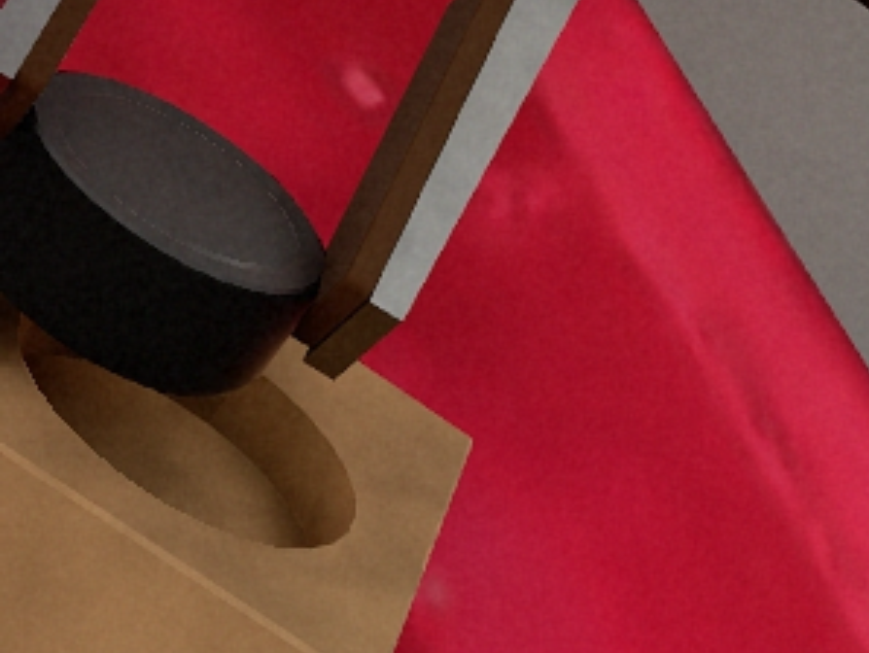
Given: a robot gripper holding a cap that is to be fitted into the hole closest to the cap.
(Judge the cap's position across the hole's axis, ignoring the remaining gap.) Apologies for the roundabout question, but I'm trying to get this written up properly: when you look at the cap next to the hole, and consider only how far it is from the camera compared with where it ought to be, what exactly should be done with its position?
Move it closer to the camera
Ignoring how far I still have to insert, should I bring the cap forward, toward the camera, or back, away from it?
I should bring it forward.
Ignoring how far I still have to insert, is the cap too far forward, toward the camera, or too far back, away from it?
It's too far back.
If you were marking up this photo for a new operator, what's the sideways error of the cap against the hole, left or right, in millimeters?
Left, 14 mm
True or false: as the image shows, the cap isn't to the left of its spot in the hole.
False
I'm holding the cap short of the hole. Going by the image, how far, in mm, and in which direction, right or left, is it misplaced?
14 mm, left
